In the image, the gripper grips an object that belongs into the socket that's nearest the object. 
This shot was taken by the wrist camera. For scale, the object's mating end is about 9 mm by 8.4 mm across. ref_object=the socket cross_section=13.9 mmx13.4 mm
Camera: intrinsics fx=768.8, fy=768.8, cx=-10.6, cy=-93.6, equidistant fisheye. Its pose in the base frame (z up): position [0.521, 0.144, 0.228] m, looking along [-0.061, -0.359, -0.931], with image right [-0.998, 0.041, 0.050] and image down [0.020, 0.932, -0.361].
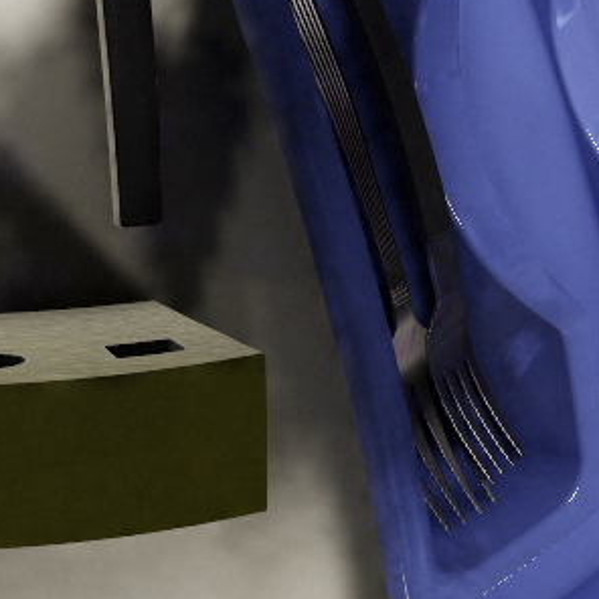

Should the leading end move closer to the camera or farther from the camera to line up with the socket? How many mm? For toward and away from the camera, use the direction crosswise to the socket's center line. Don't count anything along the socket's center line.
Farther, 1.3 mm
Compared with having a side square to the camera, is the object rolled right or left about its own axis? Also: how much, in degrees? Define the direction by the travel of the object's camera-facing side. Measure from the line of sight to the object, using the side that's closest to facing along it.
Right, 11.2 degrees
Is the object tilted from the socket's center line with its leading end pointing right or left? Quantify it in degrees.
Left, 0.3 degrees
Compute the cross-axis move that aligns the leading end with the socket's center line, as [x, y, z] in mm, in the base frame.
[-0.4, 0.0, -1.2]
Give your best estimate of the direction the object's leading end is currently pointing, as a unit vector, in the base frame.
[0.00, 1.00, -0.02]
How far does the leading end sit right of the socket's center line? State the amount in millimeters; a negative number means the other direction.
-0.1
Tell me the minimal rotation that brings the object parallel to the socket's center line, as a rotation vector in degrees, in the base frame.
[1, 0, 0]
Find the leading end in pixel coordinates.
(138, 225)
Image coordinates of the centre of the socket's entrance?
(144, 348)
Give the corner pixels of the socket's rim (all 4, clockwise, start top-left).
(104, 346), (169, 338), (187, 349), (117, 358)
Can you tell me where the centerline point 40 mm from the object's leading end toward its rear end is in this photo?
(125, 30)
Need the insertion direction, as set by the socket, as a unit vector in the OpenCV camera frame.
[0.04, 0.93, -0.36]
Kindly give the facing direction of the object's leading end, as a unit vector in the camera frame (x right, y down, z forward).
[0.04, 0.94, -0.34]
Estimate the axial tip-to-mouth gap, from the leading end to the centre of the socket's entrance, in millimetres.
25.9 mm
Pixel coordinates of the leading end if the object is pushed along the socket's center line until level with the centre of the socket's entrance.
(144, 349)
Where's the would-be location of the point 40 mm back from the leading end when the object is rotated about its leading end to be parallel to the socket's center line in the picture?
(124, 31)
